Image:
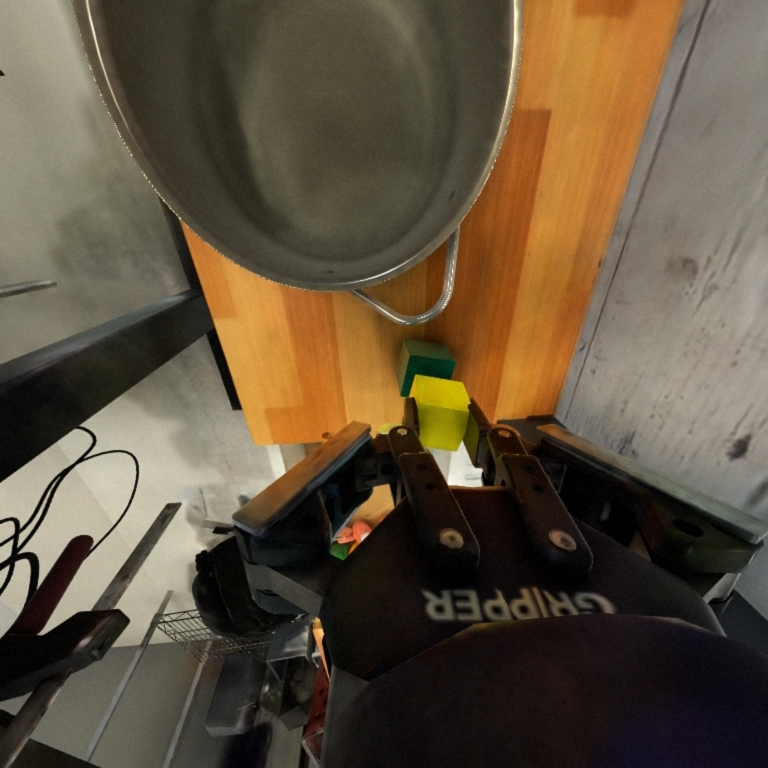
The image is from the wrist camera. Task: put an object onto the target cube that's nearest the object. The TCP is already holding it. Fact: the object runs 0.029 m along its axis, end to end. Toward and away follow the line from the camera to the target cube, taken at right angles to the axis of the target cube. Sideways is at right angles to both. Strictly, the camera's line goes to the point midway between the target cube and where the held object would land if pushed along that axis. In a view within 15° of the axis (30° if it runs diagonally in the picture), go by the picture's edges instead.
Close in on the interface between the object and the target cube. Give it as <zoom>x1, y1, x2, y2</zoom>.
<zoom>370, 320, 500, 450</zoom>
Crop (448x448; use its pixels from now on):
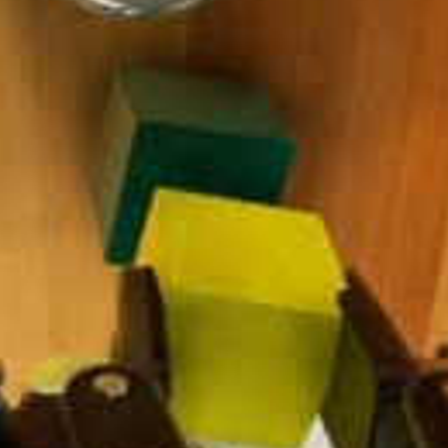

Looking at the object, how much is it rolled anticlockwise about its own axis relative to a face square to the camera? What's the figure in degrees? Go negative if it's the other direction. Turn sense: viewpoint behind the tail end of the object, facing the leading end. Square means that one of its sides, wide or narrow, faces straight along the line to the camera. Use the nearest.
-25

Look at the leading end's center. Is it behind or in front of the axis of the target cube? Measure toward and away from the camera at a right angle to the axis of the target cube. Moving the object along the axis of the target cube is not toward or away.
Behind

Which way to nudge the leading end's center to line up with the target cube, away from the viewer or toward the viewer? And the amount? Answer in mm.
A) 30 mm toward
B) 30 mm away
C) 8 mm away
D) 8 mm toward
D

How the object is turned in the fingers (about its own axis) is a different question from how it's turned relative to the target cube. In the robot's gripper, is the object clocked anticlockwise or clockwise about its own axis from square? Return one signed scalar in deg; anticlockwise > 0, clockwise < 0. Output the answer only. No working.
-11

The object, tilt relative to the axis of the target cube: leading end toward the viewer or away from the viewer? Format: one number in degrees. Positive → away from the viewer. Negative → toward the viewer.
-1

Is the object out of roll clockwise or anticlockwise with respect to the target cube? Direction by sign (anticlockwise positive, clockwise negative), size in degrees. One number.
-1

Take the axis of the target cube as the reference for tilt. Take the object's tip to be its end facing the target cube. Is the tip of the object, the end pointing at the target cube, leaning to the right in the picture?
Yes

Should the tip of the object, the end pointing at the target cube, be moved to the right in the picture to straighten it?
No
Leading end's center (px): (215, 267)
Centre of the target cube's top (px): (199, 206)
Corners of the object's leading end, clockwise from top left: (156, 185), (320, 213), (269, 341), (118, 317)
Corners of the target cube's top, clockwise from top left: (137, 120), (300, 142), (255, 283), (103, 265)
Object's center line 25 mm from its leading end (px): (235, 359)
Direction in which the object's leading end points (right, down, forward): [0.02, -0.54, 0.84]
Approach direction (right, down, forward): [-0.07, -0.48, 0.87]
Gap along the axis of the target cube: 8 mm
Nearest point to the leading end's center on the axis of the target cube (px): (208, 226)
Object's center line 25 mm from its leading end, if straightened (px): (250, 351)
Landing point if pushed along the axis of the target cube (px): (207, 245)
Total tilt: 6°
